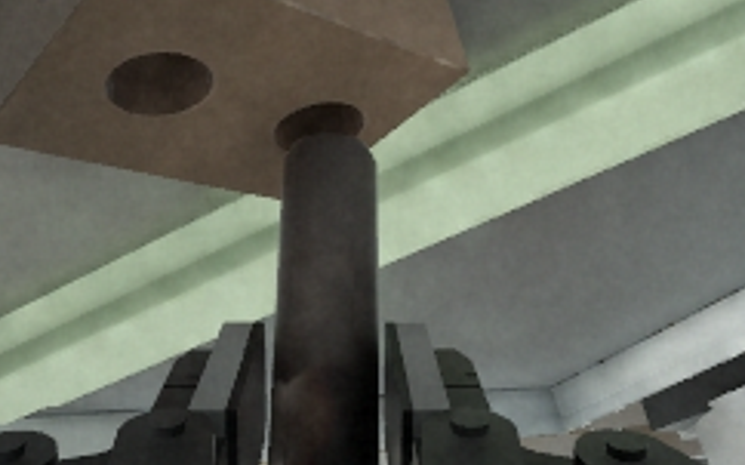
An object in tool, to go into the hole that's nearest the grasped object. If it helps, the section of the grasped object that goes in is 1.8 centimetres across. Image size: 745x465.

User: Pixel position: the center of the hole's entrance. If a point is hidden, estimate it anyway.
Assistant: [319, 129]
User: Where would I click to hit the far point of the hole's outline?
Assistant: [324, 151]
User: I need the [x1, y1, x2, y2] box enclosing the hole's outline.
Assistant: [273, 102, 364, 153]
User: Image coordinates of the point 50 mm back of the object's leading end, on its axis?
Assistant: [324, 418]
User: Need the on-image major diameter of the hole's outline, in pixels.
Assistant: 92 px
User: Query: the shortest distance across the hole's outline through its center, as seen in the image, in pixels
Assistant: 48 px
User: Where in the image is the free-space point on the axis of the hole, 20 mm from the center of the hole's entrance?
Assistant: [338, 215]
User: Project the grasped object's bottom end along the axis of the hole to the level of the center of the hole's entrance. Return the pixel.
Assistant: [319, 104]
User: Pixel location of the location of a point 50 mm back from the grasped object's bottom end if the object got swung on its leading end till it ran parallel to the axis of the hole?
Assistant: [389, 407]
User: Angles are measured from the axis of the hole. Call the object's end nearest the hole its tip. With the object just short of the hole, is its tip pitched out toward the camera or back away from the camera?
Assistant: Out toward the camera
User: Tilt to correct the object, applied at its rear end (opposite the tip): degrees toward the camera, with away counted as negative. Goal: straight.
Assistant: 3.1°
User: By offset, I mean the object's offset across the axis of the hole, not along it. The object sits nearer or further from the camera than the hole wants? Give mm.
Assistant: Nearer, 8.9 mm.
